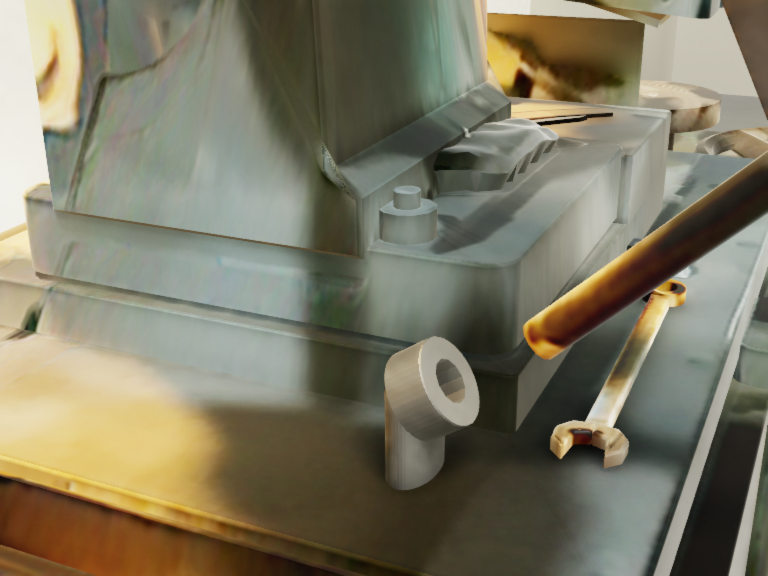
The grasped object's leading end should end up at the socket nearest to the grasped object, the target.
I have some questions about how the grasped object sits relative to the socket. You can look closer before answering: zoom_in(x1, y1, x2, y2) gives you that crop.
zoom_in(290, 190, 670, 570)
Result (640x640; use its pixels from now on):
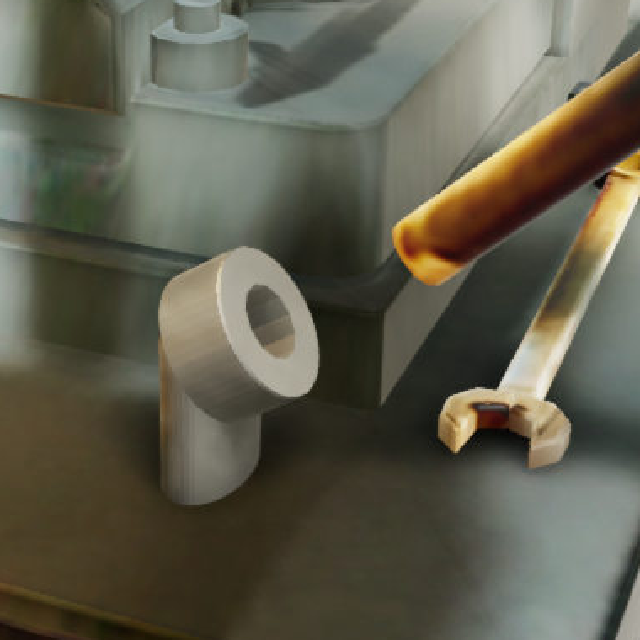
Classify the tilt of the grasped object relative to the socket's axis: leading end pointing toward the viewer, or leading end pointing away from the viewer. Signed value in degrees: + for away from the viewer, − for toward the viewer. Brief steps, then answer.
If it were straight, the grasped object would be seen about 64° from end-on
It's seen about 62° from end-on
Its back end leans 64 - 62 = 2° toward the viewer, so its leading end points away from the viewer
Final answer: +2
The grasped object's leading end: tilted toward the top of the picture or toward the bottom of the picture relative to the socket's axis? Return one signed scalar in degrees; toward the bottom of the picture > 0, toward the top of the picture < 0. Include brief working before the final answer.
Leading end at (418, 253)
30 mm back along its center line: (551, 161)
If it were straight, that would be at (569, 187)
The difference has a component of 30.4 px toward the top of the picture
At about 6.1 px/mm, that's 30.4 / 6.1 = 5.0 mm
Its back end leans asin(5.0 / 30) = 10° that way, so its leading end points toward the bottom of the picture
Final answer: +10
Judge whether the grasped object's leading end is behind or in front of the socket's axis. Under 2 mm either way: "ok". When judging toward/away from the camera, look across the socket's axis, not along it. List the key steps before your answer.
Leading end at (418, 253), socket at (270, 321)
Gap along the axis ≈ 33.2 mm
Pushed straight in, it lands at (268, 319)
Its miss has a component of 1.2 px toward the viewer
Scale that way ≈ 2.8 px/mm
Offset = 1.2 / 2.8 = 0.4 mm
Final answer: ok
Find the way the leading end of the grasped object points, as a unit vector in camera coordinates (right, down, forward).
[-0.65, 0.53, 0.54]
